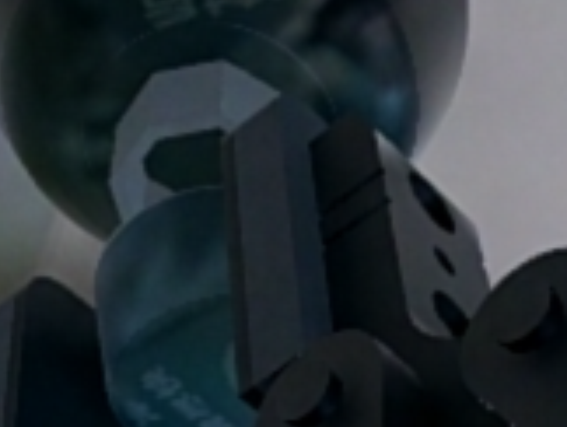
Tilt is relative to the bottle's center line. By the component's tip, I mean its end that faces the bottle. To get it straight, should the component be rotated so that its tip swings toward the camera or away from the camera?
Away from the camera

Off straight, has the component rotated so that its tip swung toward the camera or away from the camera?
Toward the camera

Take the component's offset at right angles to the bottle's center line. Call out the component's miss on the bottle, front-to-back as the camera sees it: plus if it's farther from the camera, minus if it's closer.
-2.9 mm

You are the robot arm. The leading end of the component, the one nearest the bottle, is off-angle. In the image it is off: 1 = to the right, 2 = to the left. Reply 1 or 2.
2

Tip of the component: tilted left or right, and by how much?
Left by 8°

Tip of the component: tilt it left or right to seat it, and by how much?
Right by 8°

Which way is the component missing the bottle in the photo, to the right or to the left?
It's missing it to the right.

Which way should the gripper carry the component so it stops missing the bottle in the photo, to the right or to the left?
It should carry it to the left.

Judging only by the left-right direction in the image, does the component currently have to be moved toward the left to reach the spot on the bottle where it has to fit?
Yes
